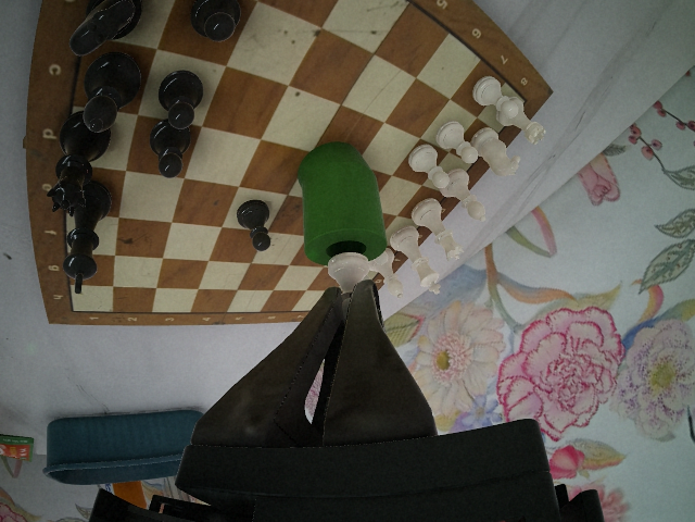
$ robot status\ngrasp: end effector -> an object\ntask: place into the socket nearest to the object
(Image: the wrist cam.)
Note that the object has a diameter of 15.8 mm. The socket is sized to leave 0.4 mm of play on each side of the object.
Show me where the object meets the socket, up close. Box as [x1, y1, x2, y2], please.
[270, 200, 380, 310]
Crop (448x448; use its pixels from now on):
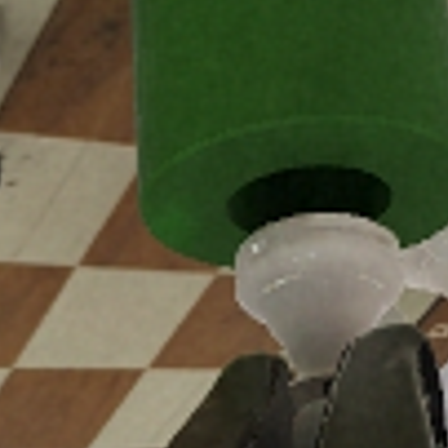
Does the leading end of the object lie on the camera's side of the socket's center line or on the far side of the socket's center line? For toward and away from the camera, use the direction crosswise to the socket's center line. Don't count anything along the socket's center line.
Camera's side
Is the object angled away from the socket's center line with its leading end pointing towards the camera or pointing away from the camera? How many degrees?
Away, 6°
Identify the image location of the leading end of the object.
(317, 254)
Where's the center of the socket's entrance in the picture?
(309, 204)
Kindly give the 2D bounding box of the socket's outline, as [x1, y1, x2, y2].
[225, 165, 392, 239]
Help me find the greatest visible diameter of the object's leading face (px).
167 px
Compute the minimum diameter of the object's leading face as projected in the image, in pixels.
83 px
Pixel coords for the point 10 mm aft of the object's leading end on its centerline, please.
(325, 349)
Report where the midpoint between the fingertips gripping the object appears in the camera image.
(333, 386)
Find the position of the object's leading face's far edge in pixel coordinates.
(321, 293)
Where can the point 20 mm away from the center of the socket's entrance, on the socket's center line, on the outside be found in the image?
(328, 395)
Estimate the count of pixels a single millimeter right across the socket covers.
10.1
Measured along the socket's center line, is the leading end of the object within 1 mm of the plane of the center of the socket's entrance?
No
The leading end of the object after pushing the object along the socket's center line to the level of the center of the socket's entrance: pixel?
(310, 185)
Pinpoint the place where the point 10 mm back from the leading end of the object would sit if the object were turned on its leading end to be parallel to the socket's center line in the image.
(327, 353)
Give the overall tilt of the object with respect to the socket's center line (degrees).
6°
